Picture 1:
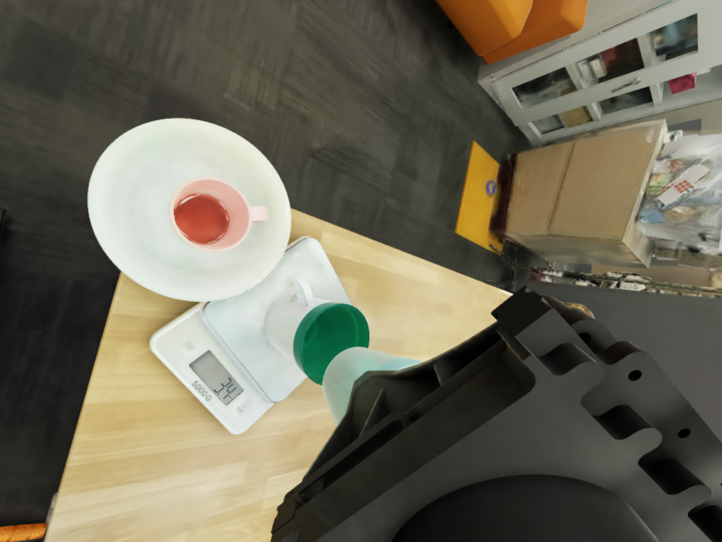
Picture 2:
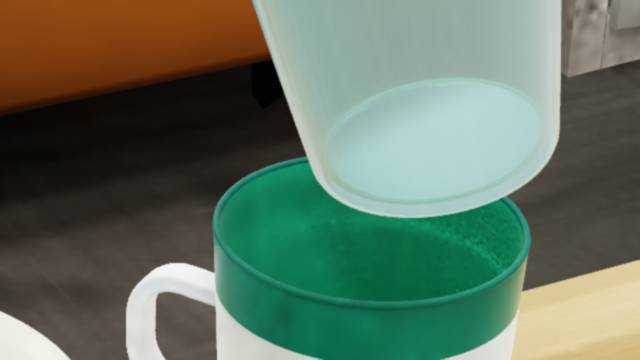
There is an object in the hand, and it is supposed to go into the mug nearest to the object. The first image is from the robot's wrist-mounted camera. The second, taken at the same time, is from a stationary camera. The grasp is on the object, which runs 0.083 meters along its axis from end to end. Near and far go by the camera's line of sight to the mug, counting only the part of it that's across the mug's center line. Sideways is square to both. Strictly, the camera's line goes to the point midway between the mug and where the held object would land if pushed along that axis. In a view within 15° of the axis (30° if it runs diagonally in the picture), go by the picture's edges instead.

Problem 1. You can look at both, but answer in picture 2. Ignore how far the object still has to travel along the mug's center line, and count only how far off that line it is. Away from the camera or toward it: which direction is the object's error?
Toward the camera.

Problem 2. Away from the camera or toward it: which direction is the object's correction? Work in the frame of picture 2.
Away from the camera.

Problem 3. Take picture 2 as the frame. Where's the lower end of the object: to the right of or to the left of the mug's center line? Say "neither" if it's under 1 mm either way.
right

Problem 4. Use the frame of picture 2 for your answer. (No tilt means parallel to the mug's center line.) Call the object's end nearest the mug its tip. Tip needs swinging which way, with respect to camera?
Toward the camera.

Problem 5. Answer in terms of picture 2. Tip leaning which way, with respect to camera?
Away from the camera.

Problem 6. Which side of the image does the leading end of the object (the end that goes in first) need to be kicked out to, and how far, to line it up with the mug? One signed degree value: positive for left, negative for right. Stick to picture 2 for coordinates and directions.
12°

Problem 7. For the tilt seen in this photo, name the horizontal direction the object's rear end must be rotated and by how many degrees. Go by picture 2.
Right, 12°

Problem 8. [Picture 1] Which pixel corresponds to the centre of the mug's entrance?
(338, 344)

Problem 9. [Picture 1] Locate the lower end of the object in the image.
(353, 380)

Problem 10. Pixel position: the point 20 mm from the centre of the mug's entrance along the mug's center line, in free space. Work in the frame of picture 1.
(351, 351)

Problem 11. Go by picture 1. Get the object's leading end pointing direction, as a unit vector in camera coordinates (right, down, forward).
[-0.44, 0.00, 0.90]

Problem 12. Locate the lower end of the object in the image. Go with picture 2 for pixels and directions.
(435, 149)

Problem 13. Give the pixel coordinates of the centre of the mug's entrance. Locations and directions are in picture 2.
(371, 223)

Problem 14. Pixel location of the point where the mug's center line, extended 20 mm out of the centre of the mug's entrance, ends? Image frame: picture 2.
(376, 147)

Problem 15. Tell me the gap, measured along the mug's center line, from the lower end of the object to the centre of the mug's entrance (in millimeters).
29.0 mm

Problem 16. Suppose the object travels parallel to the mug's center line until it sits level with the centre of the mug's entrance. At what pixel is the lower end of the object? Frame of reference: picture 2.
(426, 262)

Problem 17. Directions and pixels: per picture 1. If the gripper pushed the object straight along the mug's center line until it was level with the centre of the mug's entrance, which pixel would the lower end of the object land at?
(334, 368)
